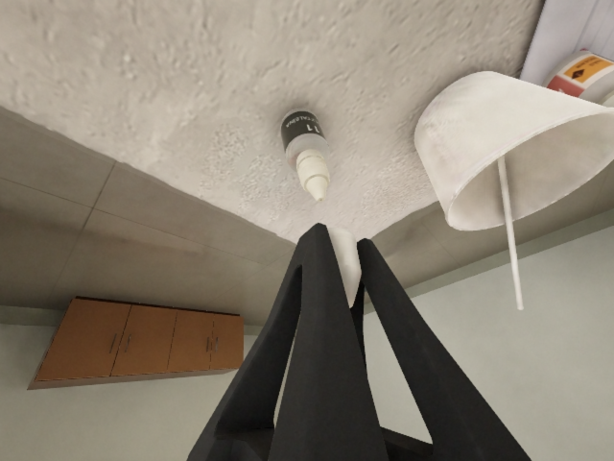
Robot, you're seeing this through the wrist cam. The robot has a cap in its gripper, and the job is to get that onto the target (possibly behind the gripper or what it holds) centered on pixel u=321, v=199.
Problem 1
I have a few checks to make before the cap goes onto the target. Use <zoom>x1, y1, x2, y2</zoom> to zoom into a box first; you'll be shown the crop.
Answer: <zoom>290, 170, 390, 270</zoom>
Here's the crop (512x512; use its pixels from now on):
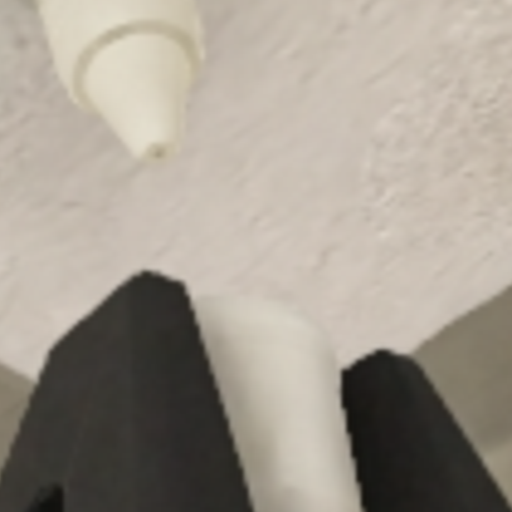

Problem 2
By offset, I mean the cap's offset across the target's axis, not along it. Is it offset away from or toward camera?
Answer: Away

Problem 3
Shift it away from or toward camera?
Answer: Toward

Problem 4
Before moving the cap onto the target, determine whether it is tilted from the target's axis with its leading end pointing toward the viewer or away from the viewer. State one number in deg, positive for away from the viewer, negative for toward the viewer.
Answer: 0.0

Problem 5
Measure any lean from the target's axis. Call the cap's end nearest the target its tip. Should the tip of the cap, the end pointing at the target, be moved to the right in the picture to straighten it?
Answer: No

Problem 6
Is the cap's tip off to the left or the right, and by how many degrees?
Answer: The right, 6.3°

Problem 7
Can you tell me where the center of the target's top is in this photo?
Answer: (159, 153)

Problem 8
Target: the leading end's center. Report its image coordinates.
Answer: (209, 365)

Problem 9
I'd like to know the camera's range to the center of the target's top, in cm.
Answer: 9.5 cm

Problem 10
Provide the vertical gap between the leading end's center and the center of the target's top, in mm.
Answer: 17.6 mm

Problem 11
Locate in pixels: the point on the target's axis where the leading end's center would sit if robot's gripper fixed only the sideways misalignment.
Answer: (204, 327)

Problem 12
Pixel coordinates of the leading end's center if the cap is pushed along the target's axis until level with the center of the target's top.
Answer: (165, 195)
